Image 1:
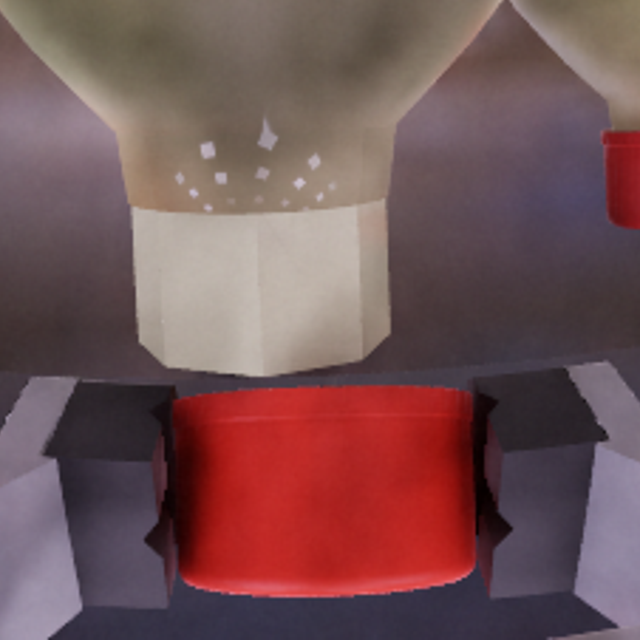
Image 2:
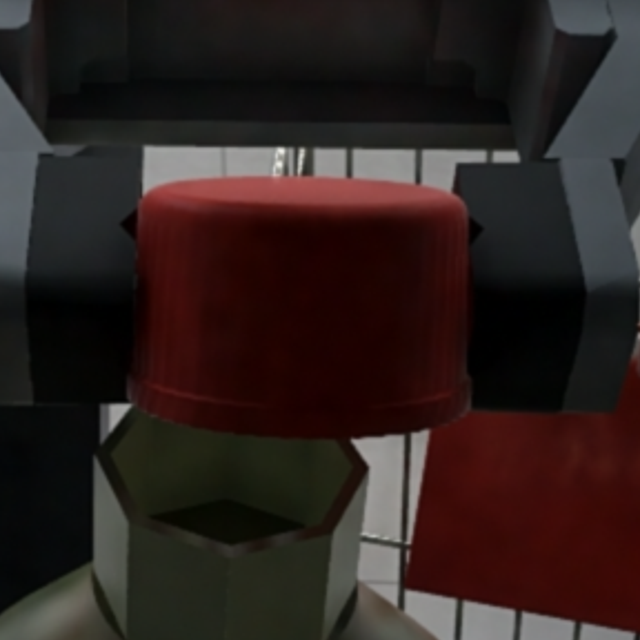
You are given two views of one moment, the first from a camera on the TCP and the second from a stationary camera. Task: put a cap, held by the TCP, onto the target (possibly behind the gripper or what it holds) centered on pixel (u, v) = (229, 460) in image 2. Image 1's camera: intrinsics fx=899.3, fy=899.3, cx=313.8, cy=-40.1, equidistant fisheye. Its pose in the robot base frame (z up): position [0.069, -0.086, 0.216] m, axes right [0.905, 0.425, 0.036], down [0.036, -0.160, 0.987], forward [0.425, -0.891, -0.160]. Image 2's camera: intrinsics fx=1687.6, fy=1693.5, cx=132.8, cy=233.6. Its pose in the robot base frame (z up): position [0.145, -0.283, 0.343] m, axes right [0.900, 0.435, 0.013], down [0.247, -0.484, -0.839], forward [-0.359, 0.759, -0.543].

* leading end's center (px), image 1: (322, 405)
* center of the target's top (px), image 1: (262, 340)
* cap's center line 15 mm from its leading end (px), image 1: (326, 546)
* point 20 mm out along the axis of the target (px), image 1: (271, 513)
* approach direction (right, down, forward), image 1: [-0.04, -0.99, 0.16]
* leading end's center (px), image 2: (297, 398)
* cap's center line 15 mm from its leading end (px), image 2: (301, 233)
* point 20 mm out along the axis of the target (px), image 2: (240, 282)
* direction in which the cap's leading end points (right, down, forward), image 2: [-0.01, 0.99, 0.13]
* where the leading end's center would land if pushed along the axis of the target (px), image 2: (291, 460)
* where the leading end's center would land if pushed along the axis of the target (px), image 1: (319, 339)

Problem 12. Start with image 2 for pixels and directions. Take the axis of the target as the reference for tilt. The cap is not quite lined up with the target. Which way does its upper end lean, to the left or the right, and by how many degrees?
To the left, 3°

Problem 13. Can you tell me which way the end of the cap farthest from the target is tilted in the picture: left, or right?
Left

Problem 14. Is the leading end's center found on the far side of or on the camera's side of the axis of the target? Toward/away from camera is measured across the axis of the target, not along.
far side

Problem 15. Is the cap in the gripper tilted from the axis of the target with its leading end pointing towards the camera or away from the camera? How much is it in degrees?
towards, 26°

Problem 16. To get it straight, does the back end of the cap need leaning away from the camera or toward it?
Toward the camera
